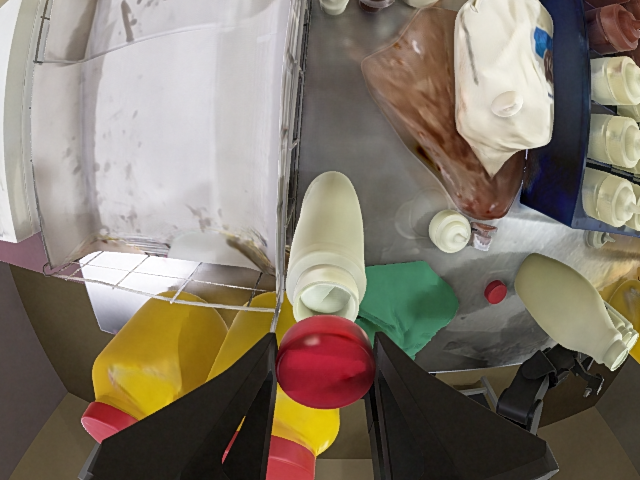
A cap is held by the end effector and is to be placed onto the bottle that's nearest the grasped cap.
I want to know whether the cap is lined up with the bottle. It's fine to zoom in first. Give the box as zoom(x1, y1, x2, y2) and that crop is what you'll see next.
zoom(200, 230, 380, 410)
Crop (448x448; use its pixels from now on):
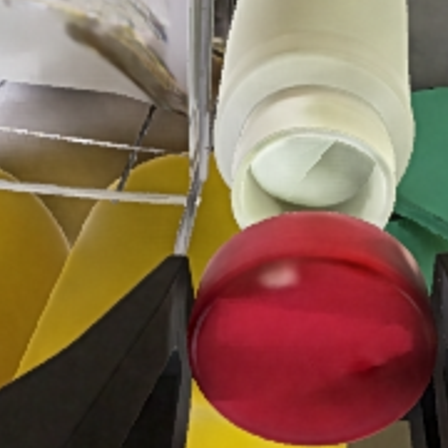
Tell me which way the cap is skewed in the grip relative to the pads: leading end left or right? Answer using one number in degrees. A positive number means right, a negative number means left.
0
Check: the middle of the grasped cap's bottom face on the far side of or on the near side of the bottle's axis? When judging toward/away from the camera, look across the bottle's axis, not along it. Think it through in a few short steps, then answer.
Leading end at (312, 312), bottle at (313, 199)
Gap along the axis ≈ 29.9 mm
Pushed straight on, it lands at (313, 208)
Its miss has a component of 9.0 px to the far side
Scale that way ≈ 4.08 px/mm
Offset = 9.0 / 4.08 = 2.2 mm
Final answer: far side
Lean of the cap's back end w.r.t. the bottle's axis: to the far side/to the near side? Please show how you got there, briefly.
Leading end at (312, 312)
10 mm back along its center line: (312, 348)
If it were straight, that would be at (312, 356)
The difference has a component of 7.7 px to the near side
At about 4.3 px/mm, that's 7.7 / 4.3 = 1.8 mm
Its back end leans asin(1.8 / 10) = 10° that way, so its leading end points to the far side
Final answer: near side
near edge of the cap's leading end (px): (313, 209)
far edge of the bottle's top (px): (312, 263)
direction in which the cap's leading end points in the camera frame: [0.03, -0.18, 0.98]
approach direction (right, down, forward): [0.02, -0.36, 0.93]
